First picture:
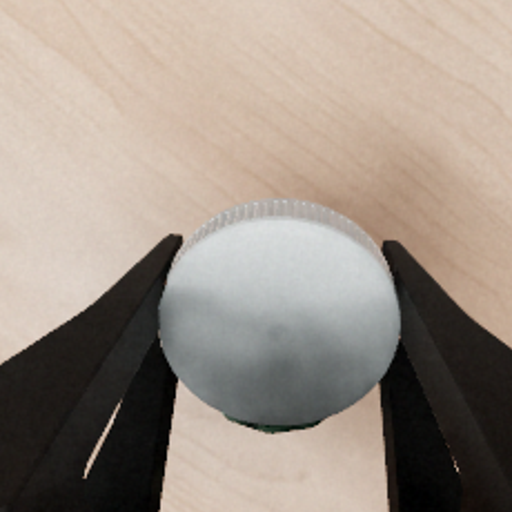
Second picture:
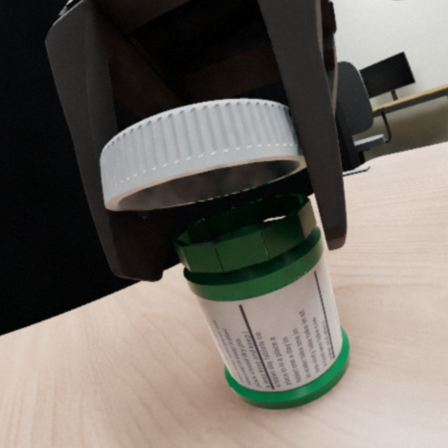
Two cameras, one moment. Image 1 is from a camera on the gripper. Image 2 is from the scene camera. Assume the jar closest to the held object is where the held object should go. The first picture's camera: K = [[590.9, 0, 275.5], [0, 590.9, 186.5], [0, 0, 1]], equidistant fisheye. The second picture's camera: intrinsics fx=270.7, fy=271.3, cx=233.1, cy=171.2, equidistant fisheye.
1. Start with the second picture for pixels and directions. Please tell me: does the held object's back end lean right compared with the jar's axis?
Yes
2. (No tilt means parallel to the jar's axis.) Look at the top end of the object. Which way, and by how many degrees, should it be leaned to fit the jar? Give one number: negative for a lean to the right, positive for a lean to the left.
+5°
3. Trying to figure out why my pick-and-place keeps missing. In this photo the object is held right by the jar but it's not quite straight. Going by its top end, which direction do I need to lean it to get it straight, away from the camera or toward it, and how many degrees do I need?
Toward the camera, 12°
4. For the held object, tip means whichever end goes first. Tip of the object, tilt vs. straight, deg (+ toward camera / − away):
12°
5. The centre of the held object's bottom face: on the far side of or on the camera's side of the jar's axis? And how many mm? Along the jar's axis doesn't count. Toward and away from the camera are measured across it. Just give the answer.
Camera's side, 12.7 mm
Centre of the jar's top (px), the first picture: (277, 357)
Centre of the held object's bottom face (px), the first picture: (279, 307)
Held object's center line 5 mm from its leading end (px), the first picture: (279, 321)
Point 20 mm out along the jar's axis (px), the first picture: (276, 400)
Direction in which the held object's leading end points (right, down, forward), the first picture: [0.03, -0.30, 0.95]
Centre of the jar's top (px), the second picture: (240, 216)
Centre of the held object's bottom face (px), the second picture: (209, 189)
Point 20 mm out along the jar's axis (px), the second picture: (215, 139)
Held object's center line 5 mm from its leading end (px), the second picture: (204, 165)
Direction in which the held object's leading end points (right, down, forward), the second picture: [0.23, 0.96, -0.18]
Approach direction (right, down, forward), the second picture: [0.31, 0.95, 0.03]
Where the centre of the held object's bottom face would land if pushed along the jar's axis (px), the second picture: (225, 234)
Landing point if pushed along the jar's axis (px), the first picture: (279, 293)
